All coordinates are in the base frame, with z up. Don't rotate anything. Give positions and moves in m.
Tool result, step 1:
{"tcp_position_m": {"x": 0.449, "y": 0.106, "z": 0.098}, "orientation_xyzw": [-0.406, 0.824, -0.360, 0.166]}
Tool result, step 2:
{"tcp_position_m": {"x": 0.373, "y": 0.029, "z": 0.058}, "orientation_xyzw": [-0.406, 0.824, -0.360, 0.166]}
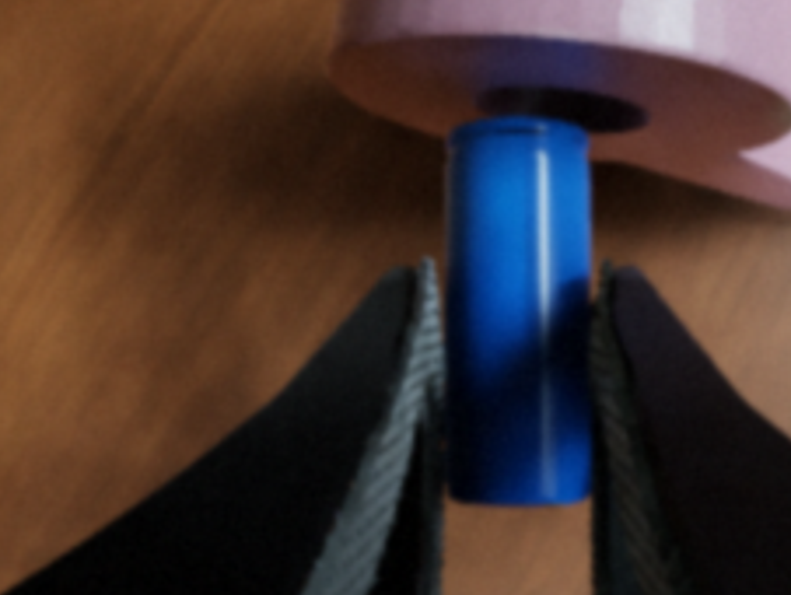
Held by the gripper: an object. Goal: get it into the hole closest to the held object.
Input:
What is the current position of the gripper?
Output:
{"x": 0.373, "y": 0.029, "z": 0.058}
